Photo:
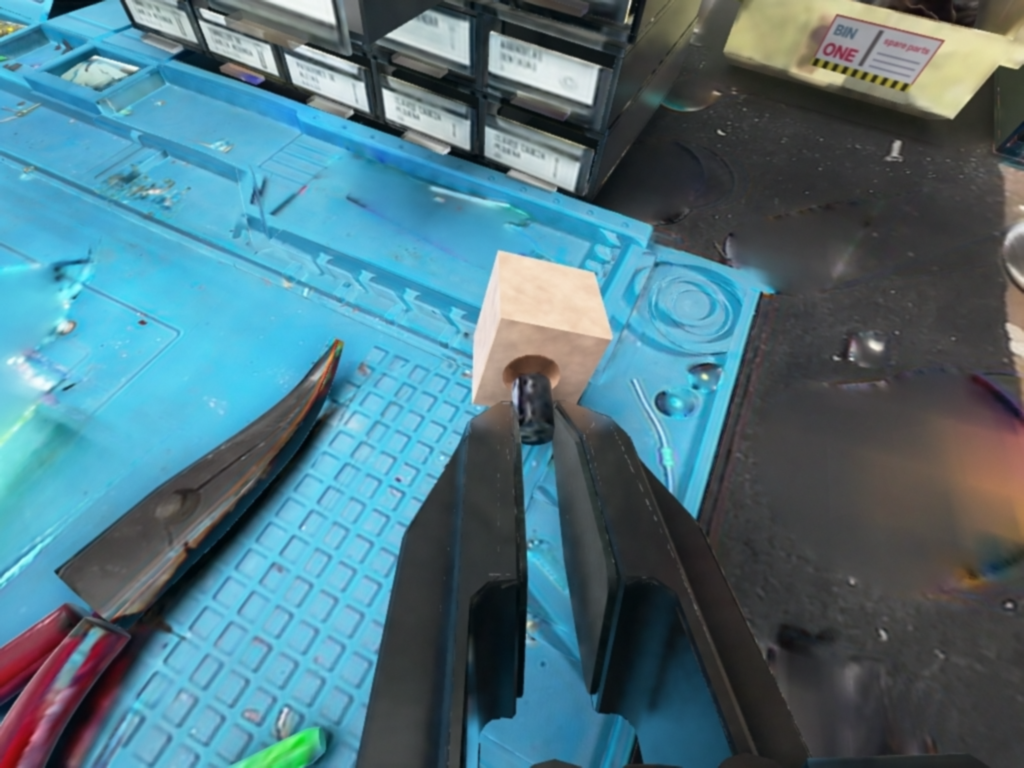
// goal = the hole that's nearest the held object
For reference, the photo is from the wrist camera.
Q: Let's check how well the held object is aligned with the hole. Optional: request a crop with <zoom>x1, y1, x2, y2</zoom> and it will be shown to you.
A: <zoom>500, 330, 610, 440</zoom>
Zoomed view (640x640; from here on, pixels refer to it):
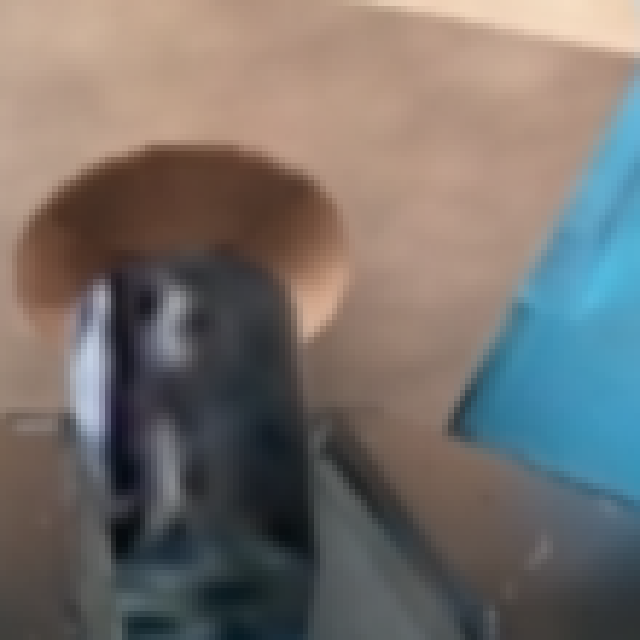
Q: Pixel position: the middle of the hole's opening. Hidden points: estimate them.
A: [182, 269]
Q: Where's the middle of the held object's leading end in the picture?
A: [183, 327]
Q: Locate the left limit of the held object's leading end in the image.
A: [68, 337]
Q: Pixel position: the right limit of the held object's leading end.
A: [299, 316]
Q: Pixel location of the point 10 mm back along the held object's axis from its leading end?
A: [202, 548]
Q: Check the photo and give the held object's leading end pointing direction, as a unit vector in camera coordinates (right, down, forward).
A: [-0.04, -0.77, 0.63]
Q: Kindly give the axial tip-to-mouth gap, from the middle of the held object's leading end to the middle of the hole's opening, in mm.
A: 3.0 mm
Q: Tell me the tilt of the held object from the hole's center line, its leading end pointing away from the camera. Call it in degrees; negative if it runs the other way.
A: -5
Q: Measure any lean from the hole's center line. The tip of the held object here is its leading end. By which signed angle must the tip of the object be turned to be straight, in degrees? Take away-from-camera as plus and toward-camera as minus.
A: +5°
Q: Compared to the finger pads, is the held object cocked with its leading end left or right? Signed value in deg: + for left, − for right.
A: 1
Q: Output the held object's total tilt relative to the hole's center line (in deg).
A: 5°
